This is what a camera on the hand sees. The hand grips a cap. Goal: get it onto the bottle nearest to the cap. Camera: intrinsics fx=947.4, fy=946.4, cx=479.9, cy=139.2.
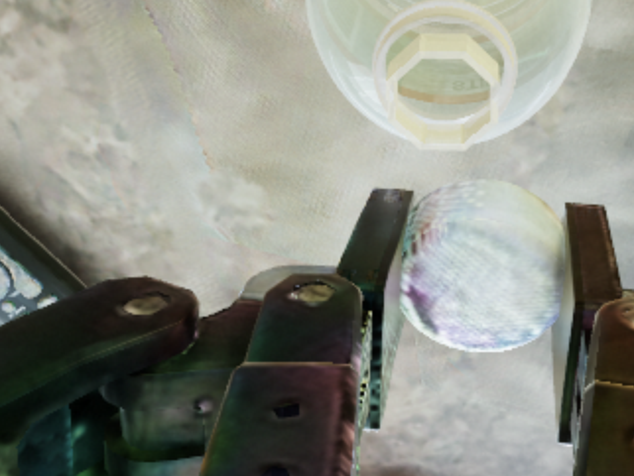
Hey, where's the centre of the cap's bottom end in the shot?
x=483, y=248
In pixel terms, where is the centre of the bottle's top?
x=442, y=102
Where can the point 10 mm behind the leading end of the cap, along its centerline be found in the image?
x=480, y=289
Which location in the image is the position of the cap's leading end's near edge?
x=486, y=178
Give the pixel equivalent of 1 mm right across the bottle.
5.6
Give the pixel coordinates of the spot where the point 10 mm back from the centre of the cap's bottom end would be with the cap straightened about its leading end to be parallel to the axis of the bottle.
x=484, y=288
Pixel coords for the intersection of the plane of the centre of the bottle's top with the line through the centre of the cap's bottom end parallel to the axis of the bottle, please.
x=482, y=153
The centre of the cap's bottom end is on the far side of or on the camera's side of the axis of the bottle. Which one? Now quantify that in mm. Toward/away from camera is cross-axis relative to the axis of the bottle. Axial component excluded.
10.5 mm to the far side
